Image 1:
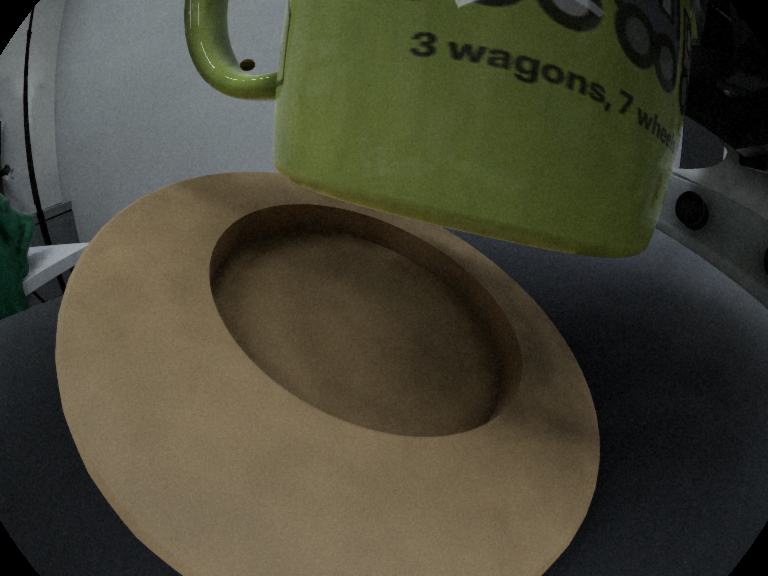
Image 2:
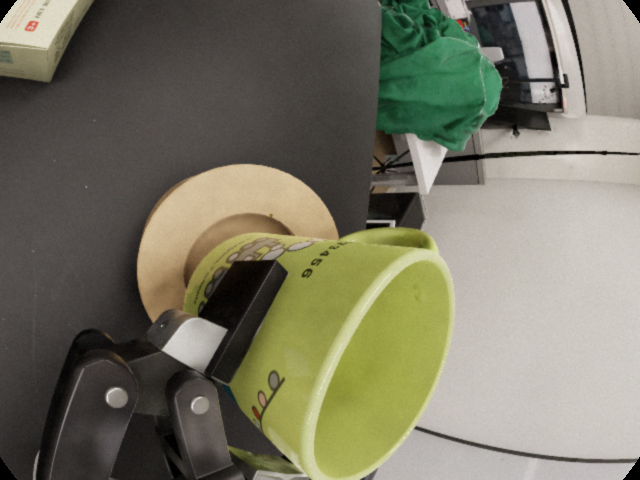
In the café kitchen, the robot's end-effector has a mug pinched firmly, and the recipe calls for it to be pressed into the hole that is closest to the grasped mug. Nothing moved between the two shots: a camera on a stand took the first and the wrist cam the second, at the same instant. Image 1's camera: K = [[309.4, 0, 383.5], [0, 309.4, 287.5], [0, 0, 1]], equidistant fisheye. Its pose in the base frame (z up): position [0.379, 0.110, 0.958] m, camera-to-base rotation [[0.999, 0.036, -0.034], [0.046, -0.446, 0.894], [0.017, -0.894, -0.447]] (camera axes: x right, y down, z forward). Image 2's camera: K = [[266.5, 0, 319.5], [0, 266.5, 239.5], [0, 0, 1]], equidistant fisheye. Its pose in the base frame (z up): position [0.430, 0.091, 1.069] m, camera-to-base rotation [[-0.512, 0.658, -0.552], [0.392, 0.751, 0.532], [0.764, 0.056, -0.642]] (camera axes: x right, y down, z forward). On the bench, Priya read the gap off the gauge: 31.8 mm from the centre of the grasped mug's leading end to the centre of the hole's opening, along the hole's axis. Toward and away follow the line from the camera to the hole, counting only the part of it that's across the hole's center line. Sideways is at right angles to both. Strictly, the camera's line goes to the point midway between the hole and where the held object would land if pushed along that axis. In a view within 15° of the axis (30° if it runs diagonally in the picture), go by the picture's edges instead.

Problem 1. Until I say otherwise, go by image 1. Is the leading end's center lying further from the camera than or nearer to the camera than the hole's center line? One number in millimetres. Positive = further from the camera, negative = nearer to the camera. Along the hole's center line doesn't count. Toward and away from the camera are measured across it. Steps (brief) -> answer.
Image 1: leading end at (465, 180), hole at (384, 282)
Image 2: leading end at (254, 306), hole at (247, 277)
Let g be the gap along the axis, d the offset away from image 1's camera, and s the offset to the right in image 1
s ≈ 5.9 mm
In image 1 it looks 29.2 mm out along the axis: 0.87 g + 0.49 d - 0.02 s = 29.2
In image 2 it looks 15.9 mm out along the axis: 0.42 g + 0.9 d - 0.11 s = 15.9
Solving: g = 31.7 mm, d = 3.6 mm
Final answer: 3.6

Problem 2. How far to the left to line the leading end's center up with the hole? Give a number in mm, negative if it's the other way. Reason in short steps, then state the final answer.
Leading end at (465, 180), hole at (384, 282)
Gap along the axis ≈ 31.8 mm
Pushed straight in, it lands at (407, 286)
Its miss has a component of 22.5 px to the right
Scale that way ≈ 3.8 px/mm
Offset = 22.5 / 3.8 = 5.9 mm
Final answer: 5.9

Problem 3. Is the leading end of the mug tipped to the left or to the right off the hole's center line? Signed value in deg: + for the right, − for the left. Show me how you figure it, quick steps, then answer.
Leading end at (465, 180)
30 mm back along its center line: (486, 56)
If it were straight, that would be at (522, 70)
The difference has a component of 38.5 px to the left
At about 4.59 px/mm, that's 38.5 / 4.59 = 8.4 mm
Its rear end leans asin(8.4 / 30) = 16° that way, so its leading end points to the right
Final answer: 16
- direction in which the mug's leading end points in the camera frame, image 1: [-0.12, 0.86, 0.50]
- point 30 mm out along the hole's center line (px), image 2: (260, 296)
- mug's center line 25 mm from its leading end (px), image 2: (279, 320)
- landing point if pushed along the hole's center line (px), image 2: (242, 285)

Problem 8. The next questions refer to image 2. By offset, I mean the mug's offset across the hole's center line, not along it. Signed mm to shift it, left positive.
-6.2 mm

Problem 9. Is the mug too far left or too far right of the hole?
left
